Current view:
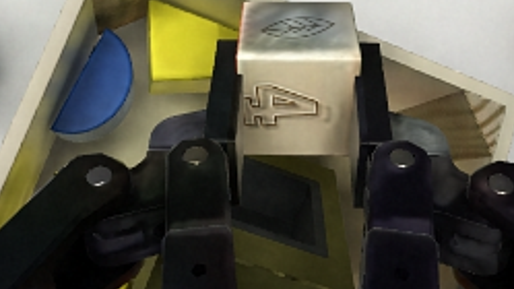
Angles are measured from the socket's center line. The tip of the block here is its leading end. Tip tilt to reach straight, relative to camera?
15° toward the camera.
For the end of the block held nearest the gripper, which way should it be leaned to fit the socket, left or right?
right
